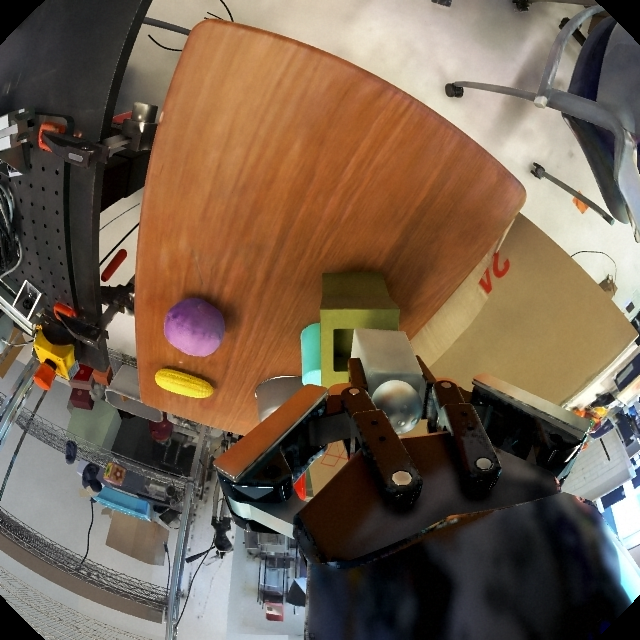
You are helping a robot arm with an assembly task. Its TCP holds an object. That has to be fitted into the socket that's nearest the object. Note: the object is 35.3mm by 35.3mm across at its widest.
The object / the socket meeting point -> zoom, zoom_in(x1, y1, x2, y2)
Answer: zoom_in(280, 260, 490, 470)
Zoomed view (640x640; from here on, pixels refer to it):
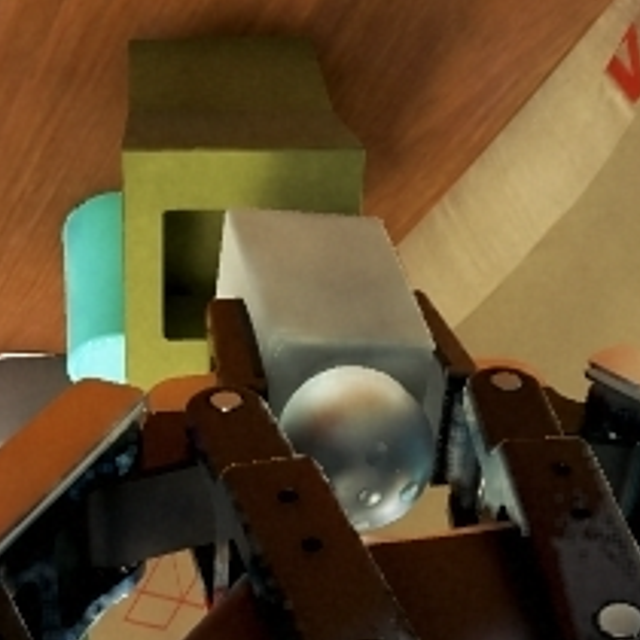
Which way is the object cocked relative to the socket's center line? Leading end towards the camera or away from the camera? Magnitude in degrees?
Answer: 1° towards
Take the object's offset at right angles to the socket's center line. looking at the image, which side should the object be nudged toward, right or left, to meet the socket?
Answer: left
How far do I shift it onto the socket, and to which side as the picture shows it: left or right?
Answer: 13.8 mm to the left
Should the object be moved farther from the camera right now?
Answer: Yes
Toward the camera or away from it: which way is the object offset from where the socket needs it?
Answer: Toward
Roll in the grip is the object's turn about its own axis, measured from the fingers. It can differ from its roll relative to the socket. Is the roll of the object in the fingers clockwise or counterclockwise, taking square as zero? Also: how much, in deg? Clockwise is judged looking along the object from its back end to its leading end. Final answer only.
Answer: 6° clockwise
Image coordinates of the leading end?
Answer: (294,285)
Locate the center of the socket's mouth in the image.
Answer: (233,276)
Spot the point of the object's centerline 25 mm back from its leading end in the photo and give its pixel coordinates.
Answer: (312,334)
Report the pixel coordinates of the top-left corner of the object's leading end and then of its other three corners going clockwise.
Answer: (225,205), (382,216), (357,357), (208,350)
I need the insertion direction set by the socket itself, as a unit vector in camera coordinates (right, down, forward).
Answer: [0.05, -0.28, 0.96]
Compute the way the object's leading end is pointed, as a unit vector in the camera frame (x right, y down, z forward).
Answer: [0.03, -0.29, 0.96]
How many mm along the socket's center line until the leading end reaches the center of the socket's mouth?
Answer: 27.2 mm
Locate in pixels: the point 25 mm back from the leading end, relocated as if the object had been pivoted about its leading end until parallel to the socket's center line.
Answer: (311,333)
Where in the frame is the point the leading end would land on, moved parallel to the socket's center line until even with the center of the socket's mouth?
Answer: (280,243)
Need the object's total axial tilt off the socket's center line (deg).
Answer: 1
